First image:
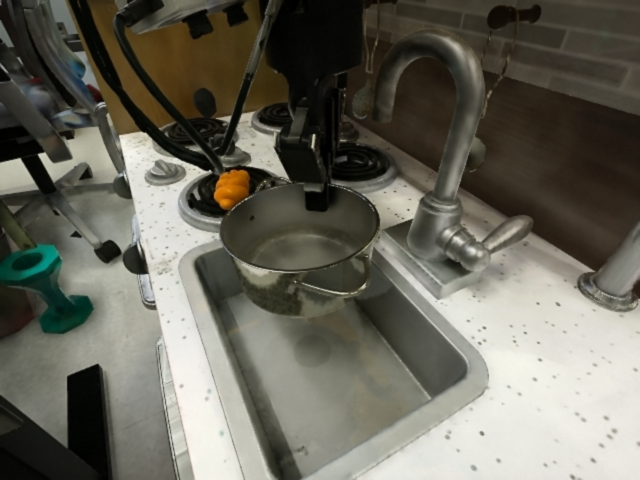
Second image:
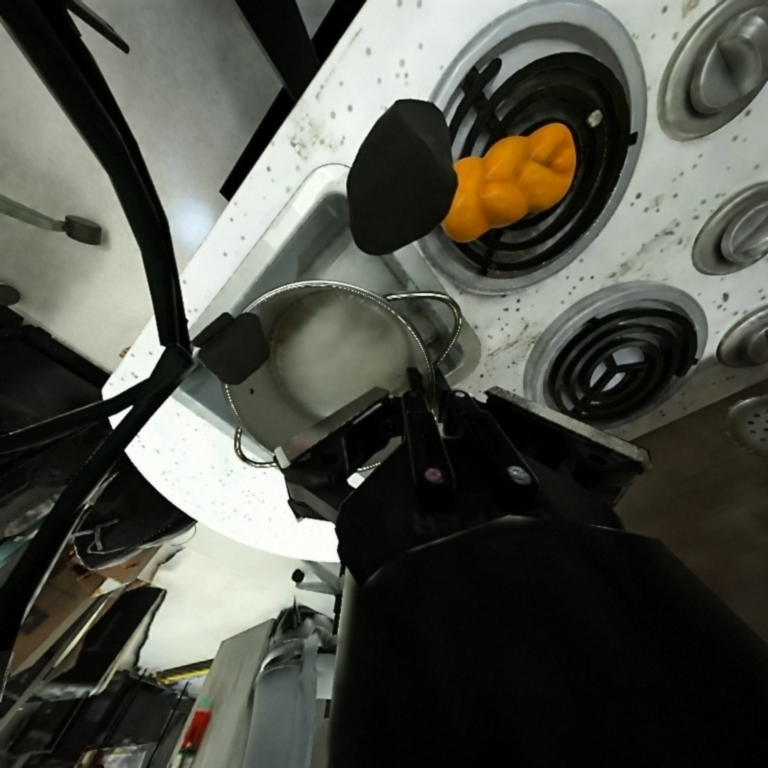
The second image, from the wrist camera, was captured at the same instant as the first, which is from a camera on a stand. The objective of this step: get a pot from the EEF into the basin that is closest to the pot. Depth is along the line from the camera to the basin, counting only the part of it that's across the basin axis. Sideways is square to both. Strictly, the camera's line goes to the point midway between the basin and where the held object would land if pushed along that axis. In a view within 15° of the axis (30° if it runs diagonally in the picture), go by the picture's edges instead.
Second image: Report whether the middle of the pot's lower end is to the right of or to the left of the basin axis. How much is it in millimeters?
right, 18.1 mm
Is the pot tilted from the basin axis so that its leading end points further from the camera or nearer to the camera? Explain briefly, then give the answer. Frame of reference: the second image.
Leading end at (343, 361)
50 mm back along its center line: (333, 387)
If it were straight, that would be at (331, 391)
The difference has a component of 4.3 px nearer to the camera
At about 1.3 px/mm, that's 4.3 / 1.3 = 3.3 mm
Its tail end leans asin(3.3 / 50) = 4° that way, so its leading end points further from the camera
Final answer: further
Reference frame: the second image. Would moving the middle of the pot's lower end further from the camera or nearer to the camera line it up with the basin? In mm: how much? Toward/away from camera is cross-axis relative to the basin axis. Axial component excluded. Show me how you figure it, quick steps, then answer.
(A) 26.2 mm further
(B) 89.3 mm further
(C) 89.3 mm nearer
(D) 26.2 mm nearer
The second image: leading end at (343, 361), basin at (313, 371)
The first image: leading end at (305, 273), basin at (311, 304)
Let g be the gap along the axis, d the offset away from the second image's camera, and s the offset to the right in the second image
s ≈ 18.1 mm
In the second image it looks -20.3 mm out along the axis: 0.51 g + 0.86 d - 0.07 s = -20.3
In the first image it looks 28.7 mm out along the axis: 0.63 g - 0.56 d + 0.54 s = 28.7
Solving: g = 6.8 mm, d = -26.2 mm
Final answer: A
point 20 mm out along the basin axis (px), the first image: (311, 289)
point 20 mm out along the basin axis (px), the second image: (307, 382)
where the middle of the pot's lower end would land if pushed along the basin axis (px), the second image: (345, 358)
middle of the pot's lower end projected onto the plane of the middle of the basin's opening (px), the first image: (305, 278)
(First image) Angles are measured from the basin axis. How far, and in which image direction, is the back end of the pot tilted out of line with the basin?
3° to the left
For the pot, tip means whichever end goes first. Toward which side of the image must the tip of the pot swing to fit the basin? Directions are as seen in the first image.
Left
